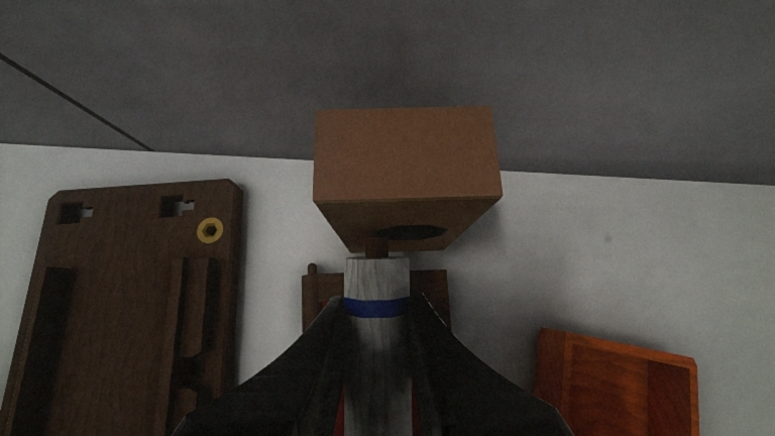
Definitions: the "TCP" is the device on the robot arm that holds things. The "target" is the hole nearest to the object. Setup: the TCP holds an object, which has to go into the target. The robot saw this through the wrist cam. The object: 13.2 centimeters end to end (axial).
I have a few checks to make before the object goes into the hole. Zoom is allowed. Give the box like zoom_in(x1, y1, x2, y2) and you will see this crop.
zoom_in(220, 136, 520, 436)
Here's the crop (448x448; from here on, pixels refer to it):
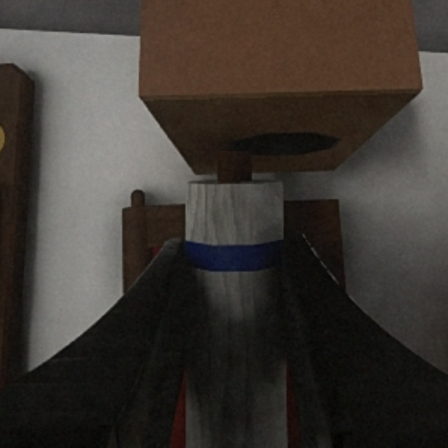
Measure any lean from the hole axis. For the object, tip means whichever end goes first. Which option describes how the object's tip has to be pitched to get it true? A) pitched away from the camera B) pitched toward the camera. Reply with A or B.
A
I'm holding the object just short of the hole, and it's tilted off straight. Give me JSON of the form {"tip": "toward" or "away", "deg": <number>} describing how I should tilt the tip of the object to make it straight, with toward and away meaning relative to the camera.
{"tip": "away", "deg": 10}
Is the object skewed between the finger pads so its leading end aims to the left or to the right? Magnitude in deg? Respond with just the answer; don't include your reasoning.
Right, 1°
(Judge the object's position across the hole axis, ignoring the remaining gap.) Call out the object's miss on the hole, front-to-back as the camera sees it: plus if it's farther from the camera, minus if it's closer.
-3.3 mm
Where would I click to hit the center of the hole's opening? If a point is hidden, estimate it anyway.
(284, 145)
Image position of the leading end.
(234, 149)
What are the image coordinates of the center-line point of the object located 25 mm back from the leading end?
(235, 248)
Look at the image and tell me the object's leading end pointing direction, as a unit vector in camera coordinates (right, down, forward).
[-0.01, -1.00, 0.08]
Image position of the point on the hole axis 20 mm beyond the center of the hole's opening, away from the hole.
(288, 222)
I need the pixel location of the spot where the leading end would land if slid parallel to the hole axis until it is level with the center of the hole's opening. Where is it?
(234, 144)
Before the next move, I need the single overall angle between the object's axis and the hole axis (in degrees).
10°
